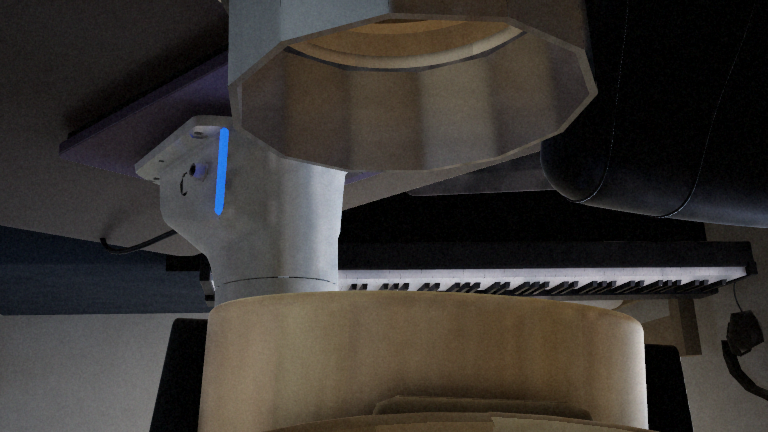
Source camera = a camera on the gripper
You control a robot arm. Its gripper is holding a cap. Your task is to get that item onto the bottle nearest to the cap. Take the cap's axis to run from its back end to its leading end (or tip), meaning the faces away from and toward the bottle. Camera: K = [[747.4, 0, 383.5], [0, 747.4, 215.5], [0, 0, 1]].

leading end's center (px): (422, 321)
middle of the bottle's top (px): (412, 110)
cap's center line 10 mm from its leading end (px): (420, 382)
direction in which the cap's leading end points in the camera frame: [0.04, -0.97, 0.25]
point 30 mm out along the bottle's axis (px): (421, 279)

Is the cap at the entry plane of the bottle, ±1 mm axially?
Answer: no
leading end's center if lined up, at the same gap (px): (424, 316)
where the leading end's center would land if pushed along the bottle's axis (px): (410, 123)

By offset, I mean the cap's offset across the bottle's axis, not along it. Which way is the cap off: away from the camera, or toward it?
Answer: away

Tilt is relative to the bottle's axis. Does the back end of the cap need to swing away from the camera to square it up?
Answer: No

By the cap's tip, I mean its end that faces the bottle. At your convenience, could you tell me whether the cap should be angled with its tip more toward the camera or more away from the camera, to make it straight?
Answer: Away

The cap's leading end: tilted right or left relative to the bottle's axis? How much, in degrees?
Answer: 5 degrees right

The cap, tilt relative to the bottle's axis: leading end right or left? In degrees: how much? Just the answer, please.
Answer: 5 degrees right
